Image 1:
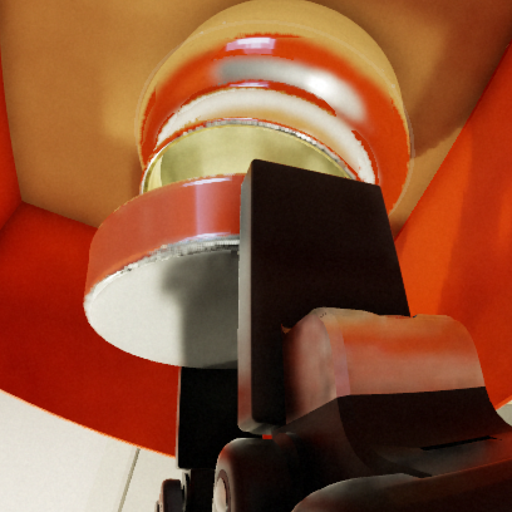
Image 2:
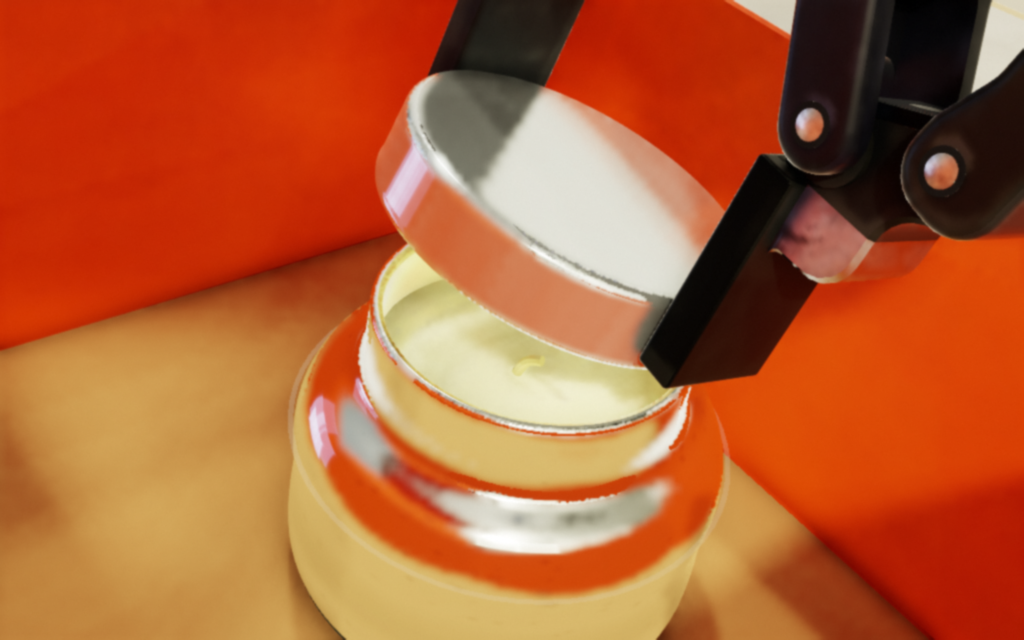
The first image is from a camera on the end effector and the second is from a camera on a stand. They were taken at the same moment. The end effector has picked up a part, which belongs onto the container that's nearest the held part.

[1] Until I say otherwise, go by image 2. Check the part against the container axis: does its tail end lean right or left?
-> Right

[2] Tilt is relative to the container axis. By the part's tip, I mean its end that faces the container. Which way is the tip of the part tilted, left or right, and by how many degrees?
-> Left, 17 degrees

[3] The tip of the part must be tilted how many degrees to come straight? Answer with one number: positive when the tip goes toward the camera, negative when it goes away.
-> -8°

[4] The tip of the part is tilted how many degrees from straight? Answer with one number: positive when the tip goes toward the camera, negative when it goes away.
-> +8°
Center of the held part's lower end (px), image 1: (237, 269)
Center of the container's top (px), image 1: (250, 224)
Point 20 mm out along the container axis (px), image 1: (233, 289)
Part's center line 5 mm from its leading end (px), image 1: (238, 289)
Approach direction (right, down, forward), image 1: [0.14, -0.63, 0.77]
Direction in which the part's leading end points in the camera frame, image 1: [-0.11, -0.76, 0.64]
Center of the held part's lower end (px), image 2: (548, 241)
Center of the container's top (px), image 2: (537, 312)
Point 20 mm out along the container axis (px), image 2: (558, 219)
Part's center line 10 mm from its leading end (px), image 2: (577, 193)
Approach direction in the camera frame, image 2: [-0.16, 0.77, 0.62]
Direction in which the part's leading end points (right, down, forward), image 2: [-0.45, 0.74, 0.50]
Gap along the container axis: 15 mm
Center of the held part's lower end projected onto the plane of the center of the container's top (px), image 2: (533, 310)
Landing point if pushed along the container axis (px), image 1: (250, 222)
